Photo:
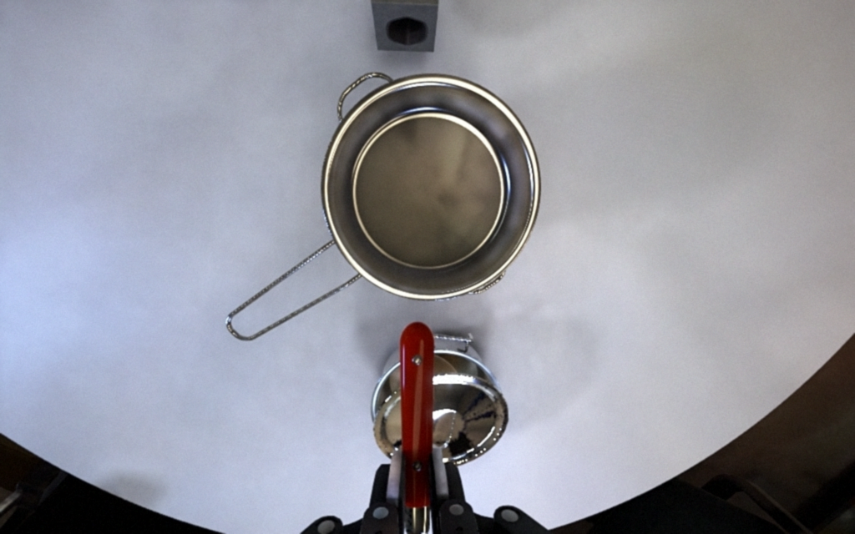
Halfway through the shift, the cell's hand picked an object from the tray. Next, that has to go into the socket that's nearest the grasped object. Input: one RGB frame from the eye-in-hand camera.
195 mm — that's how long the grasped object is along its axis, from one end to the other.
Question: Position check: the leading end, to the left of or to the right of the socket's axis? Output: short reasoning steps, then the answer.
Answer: Leading end at [417, 321], socket at [407, 31]
Gap along the axis ≈ 152.7 mm
Pushed straight in, it lands at [414, 35]
Its miss has a component of 7.2 px to the right
Scale that way ≈ 1.88 px/mm
Offset = 7.2 / 1.88 = 3.8 mm
Answer: right
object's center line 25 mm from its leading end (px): [417, 371]
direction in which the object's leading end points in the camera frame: [0.00, -1.00, 0.05]
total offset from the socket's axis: 4.6 mm
